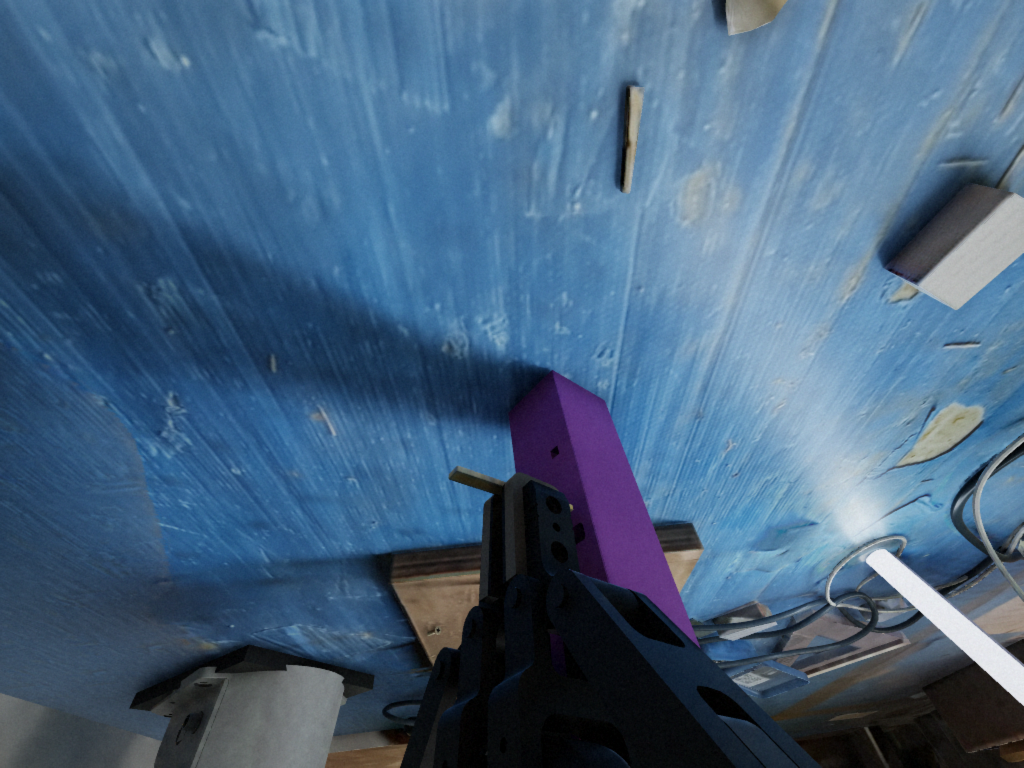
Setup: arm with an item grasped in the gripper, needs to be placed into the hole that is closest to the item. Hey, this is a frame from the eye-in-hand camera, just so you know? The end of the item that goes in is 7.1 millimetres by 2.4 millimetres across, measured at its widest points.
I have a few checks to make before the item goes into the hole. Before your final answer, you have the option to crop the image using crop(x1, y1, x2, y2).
crop(500, 440, 620, 560)
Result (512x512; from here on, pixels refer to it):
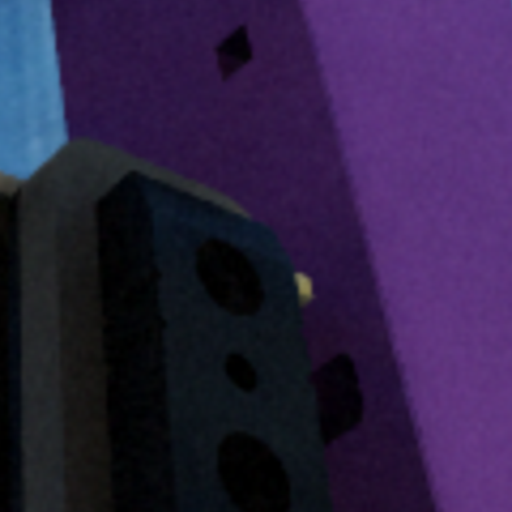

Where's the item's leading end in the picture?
(296, 304)

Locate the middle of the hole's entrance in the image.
(313, 411)

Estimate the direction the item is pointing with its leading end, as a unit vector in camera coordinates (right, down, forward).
[0.83, 0.38, 0.41]

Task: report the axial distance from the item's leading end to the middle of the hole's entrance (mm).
1.7

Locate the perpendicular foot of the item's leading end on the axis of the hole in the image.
(299, 407)

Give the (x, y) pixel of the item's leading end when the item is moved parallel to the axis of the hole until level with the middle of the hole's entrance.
(309, 309)

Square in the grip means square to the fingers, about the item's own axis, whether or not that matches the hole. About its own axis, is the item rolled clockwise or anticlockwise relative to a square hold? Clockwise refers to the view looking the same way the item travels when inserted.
clockwise

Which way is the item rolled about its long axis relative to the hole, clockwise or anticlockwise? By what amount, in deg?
9° clockwise

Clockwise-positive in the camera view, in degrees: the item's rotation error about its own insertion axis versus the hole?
9°

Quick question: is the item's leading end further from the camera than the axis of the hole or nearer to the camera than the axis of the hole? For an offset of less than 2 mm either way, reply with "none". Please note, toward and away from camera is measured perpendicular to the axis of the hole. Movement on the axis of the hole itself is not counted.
further

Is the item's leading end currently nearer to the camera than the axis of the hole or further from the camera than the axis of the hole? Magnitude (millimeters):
4.3 mm further

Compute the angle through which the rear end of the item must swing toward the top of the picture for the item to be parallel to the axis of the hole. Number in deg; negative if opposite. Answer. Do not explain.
2

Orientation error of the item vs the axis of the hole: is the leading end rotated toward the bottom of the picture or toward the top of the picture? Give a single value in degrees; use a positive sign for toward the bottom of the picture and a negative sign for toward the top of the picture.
-2
